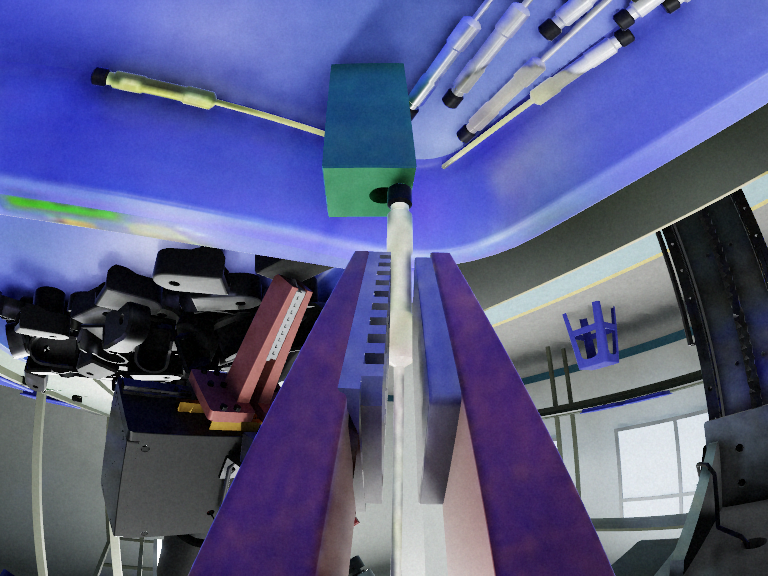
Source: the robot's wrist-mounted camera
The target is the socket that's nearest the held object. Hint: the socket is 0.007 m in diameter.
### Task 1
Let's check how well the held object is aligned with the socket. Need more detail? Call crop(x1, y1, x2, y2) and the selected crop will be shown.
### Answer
crop(340, 120, 510, 290)
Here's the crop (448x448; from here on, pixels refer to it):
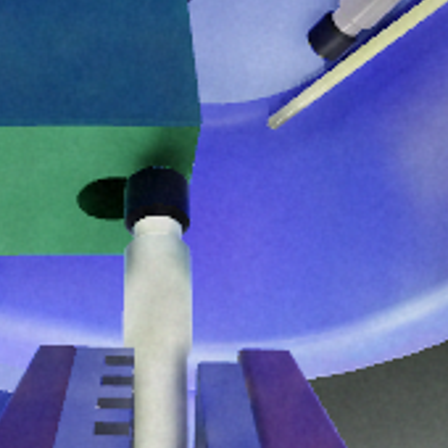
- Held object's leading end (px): (157, 181)
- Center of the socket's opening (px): (113, 199)
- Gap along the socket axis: 1.2 mm
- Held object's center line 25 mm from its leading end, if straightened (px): (174, 429)
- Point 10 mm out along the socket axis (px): (117, 287)
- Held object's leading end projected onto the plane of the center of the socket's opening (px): (156, 171)
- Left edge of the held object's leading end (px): (125, 181)
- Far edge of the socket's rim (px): (115, 220)
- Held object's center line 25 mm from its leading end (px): (157, 428)
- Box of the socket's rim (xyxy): [77, 176, 150, 220]
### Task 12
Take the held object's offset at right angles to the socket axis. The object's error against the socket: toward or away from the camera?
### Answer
Toward
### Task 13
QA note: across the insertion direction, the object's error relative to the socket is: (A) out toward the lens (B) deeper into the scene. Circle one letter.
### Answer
A
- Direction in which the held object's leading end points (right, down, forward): [0.02, -0.91, 0.40]
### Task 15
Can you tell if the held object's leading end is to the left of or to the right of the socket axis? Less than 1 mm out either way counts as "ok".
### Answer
Right
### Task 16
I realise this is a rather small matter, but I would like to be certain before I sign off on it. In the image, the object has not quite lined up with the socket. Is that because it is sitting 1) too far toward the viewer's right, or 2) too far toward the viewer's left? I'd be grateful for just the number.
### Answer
1
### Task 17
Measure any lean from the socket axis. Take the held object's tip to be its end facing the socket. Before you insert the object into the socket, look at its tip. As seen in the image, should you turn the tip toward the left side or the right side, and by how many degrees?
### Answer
The left side, 3 degrees
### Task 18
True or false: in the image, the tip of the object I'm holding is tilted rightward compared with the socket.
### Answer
True
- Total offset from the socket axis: 5.8 mm
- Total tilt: 3°
